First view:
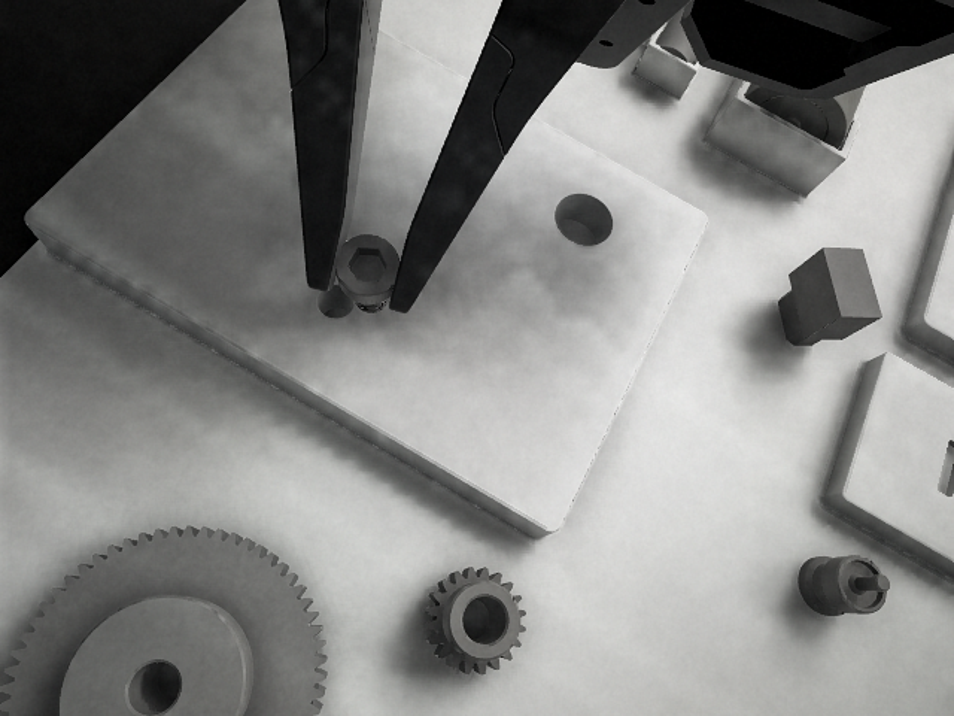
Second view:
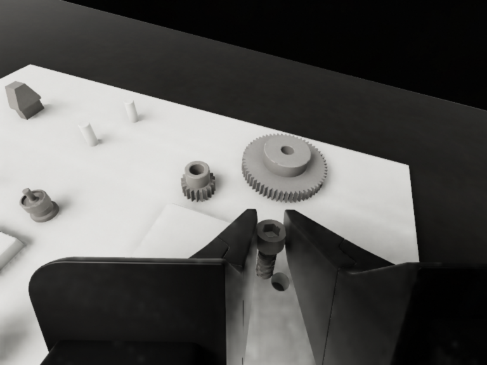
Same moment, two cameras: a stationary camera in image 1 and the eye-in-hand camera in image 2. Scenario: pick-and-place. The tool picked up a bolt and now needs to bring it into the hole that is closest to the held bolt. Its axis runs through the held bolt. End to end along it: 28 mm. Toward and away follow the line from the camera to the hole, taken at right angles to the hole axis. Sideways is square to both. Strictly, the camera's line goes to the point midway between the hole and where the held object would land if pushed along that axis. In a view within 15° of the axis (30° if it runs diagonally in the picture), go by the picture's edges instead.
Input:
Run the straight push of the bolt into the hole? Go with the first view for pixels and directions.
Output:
Not yet. Tilt the bolt's rear end 3 degrees right and 13 degrees away from the camera, pivoting on its bottom. Move the bolt 9 mm left and 3 mm away from the camera. Then guide it straight in.
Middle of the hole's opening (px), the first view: (335, 301)
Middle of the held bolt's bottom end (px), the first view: (371, 296)
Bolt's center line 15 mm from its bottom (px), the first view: (369, 281)
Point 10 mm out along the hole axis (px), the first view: (334, 283)
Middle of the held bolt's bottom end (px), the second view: (264, 271)
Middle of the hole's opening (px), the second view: (280, 281)
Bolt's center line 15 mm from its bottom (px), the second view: (267, 251)
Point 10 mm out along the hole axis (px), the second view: (284, 273)
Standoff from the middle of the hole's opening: 9 mm
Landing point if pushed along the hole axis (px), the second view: (261, 278)
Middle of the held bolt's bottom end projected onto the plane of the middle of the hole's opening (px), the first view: (370, 313)
